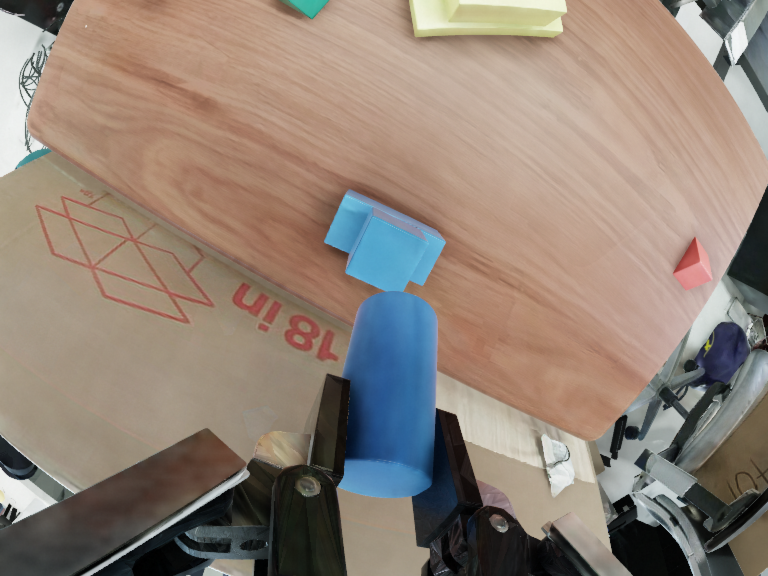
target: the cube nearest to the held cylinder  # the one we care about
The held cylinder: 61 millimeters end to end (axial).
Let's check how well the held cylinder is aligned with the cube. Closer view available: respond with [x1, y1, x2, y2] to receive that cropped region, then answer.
[180, 136, 620, 576]
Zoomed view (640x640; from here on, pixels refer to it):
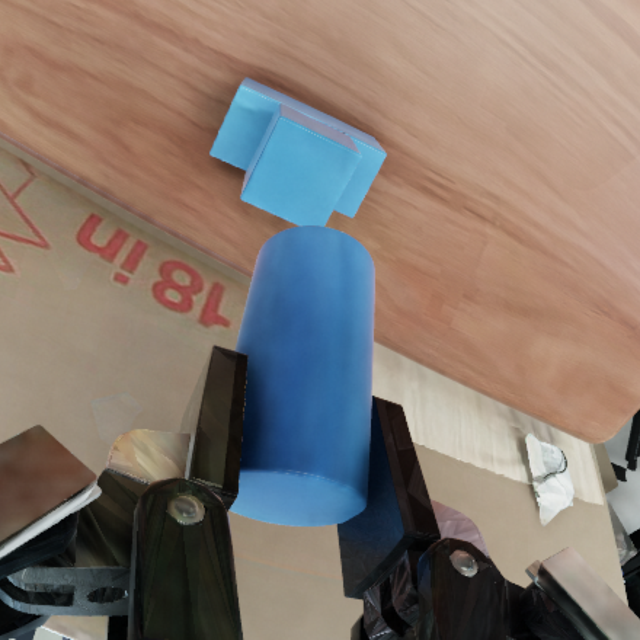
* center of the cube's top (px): [300, 177]
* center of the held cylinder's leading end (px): [315, 269]
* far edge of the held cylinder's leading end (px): [324, 308]
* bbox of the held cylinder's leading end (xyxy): [257, 223, 375, 308]
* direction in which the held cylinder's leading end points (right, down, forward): [0.12, -0.64, 0.76]
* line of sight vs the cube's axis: 16°
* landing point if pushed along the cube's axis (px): [307, 213]
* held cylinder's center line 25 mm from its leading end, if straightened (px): [322, 321]
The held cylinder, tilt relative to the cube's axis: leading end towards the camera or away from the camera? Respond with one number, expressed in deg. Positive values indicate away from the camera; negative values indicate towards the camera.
-18
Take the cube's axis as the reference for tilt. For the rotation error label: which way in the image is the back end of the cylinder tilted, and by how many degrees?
Left, 11°
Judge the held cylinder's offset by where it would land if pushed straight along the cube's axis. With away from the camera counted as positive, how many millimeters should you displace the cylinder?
-12 mm
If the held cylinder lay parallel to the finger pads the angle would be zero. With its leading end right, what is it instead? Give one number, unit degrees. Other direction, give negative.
0
